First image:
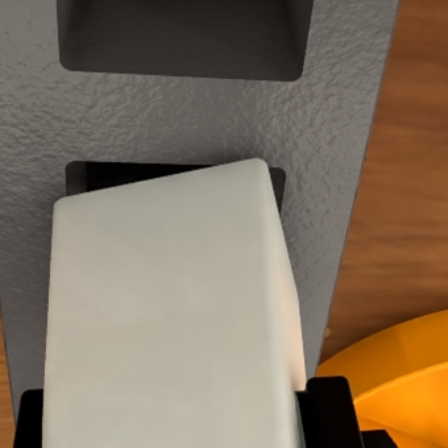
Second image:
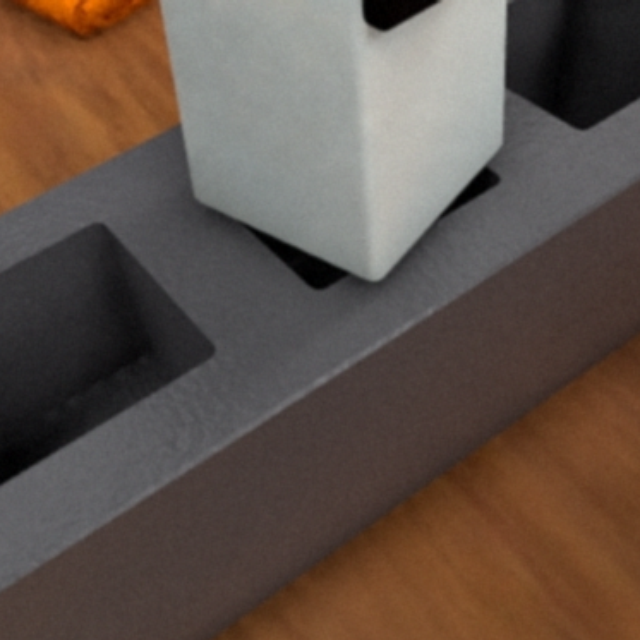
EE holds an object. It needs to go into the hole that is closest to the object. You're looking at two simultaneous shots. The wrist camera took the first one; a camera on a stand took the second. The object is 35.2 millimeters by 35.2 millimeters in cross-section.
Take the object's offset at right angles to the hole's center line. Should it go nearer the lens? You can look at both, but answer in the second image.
No
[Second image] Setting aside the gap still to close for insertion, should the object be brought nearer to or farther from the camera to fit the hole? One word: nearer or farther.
farther
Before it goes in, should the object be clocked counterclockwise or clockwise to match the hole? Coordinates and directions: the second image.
clockwise
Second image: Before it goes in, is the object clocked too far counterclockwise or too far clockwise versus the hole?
counterclockwise
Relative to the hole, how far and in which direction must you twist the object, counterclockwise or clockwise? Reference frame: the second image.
Twist it 17° clockwise.
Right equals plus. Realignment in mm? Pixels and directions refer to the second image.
-1.1 mm
